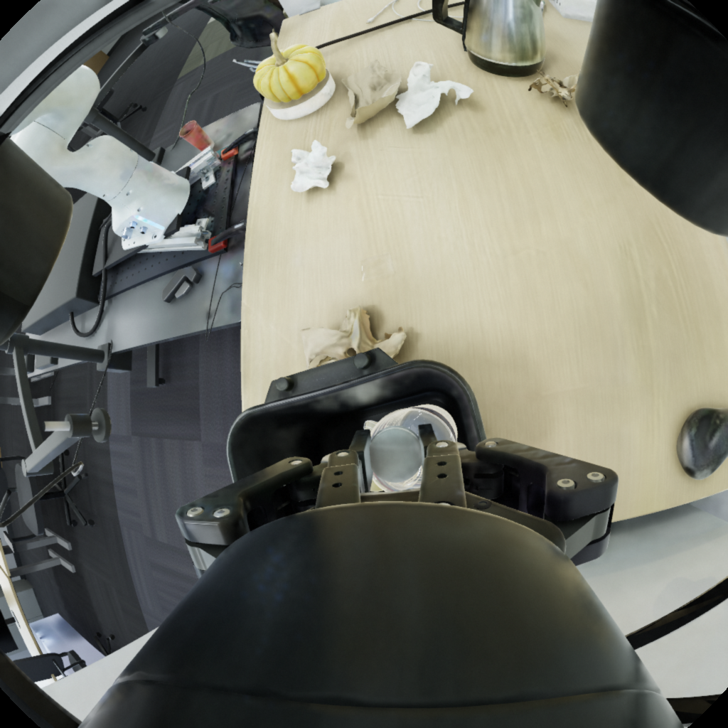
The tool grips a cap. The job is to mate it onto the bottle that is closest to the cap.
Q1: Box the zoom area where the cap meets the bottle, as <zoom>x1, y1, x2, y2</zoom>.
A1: <zoom>290, 380, 430, 520</zoom>
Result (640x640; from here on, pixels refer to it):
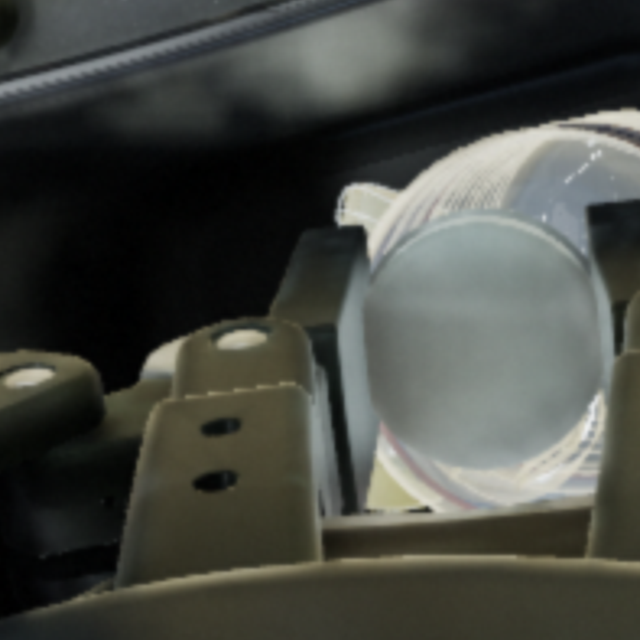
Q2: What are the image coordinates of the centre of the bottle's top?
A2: [495, 405]
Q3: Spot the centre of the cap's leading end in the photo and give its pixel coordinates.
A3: [483, 335]
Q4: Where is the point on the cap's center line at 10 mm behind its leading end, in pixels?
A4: [481, 346]
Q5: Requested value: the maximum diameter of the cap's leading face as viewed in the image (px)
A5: 256 px
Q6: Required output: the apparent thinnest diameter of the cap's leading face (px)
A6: 251 px
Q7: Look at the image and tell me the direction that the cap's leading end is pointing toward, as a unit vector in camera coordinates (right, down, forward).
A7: [0.12, 0.15, 0.98]
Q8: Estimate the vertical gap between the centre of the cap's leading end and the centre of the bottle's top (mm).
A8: 10 mm
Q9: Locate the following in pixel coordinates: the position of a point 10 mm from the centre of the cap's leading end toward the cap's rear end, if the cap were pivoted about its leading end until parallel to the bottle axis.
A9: [466, 350]
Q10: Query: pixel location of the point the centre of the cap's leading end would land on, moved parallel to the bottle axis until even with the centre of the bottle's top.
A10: [498, 322]
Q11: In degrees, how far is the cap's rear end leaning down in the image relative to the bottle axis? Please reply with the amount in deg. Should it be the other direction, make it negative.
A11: -3
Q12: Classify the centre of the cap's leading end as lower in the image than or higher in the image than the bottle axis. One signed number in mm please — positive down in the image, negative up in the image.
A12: -10
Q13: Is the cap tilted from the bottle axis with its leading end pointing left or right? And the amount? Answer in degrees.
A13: left, 9°
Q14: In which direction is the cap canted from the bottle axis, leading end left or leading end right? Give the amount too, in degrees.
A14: left, 9°
